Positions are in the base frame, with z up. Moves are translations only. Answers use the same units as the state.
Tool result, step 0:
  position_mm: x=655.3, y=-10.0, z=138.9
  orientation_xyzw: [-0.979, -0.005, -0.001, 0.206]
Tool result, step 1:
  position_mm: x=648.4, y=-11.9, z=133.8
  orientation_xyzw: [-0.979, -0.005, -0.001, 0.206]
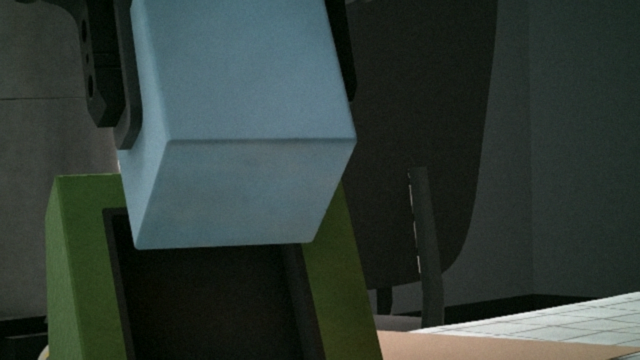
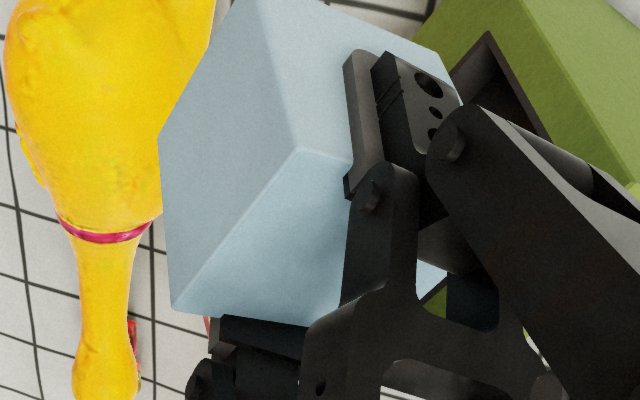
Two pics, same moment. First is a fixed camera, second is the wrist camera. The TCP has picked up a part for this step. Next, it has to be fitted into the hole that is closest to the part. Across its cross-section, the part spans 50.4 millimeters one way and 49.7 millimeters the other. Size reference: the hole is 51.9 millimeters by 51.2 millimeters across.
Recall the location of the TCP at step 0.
x=655.3, y=-10.0, z=138.9
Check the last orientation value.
[-0.979, -0.005, -0.001, 0.206]
